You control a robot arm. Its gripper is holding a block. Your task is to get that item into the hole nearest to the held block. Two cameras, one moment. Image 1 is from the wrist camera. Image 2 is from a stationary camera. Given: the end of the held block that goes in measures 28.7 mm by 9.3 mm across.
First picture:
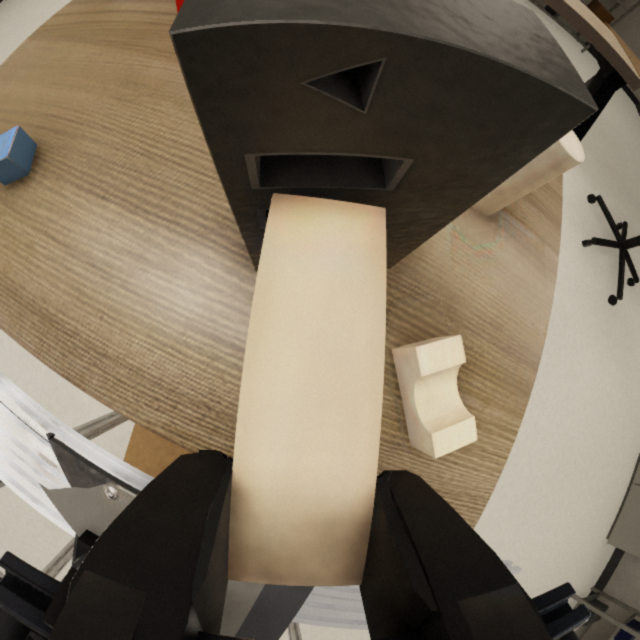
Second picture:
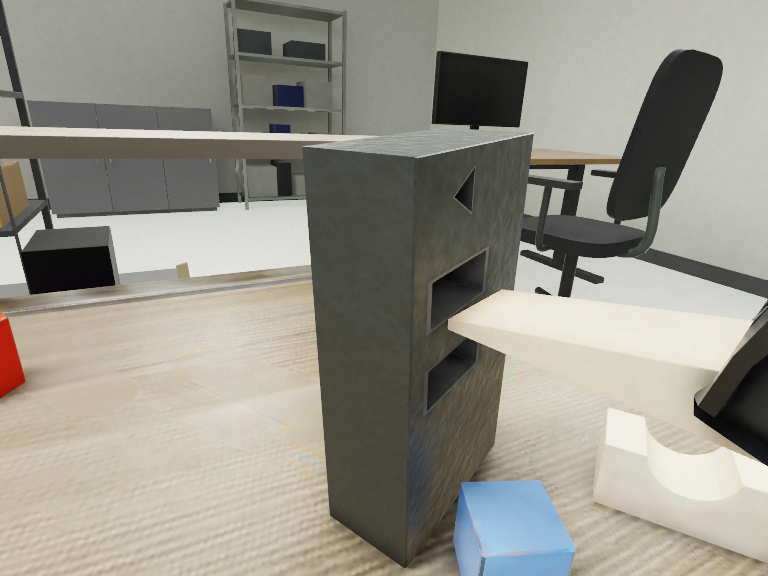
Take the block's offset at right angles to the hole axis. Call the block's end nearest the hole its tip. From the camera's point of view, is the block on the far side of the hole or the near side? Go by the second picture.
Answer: The far side

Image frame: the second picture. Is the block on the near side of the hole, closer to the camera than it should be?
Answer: No

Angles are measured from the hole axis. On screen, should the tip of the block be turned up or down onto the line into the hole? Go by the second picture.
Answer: up

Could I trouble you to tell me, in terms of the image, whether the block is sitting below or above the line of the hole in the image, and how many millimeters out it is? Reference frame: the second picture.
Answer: Below, 5 mm

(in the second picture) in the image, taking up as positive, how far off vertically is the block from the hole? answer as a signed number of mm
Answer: -5 mm

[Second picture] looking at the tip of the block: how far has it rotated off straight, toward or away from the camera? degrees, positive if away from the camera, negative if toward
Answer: +11°

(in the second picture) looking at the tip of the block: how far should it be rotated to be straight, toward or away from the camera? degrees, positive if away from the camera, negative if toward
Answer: -11°
